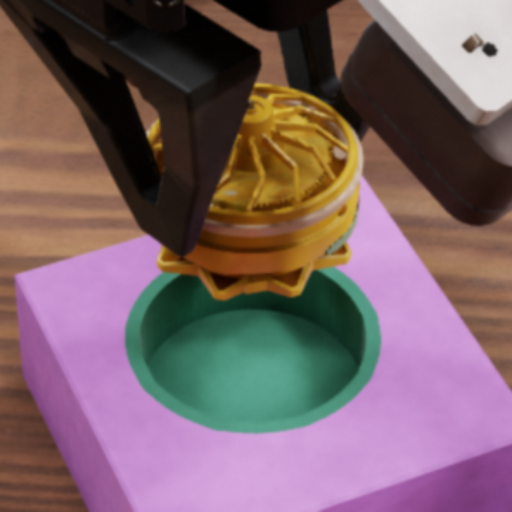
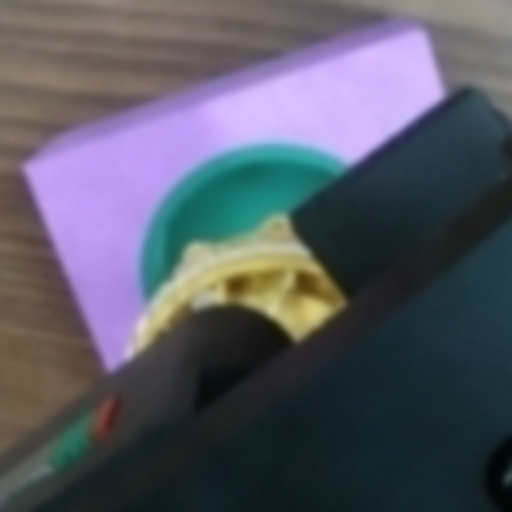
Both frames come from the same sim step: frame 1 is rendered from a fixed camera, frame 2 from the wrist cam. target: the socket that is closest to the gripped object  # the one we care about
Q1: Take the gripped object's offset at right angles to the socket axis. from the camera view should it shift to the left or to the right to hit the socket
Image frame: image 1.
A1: to the right
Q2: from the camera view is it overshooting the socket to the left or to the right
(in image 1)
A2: to the left
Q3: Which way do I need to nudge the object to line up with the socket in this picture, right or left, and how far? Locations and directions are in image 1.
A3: Right, 0.7 mm
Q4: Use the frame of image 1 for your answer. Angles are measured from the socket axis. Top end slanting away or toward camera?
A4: away
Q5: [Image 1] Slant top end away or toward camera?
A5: toward
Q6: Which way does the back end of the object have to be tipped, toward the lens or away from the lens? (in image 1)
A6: Toward the lens
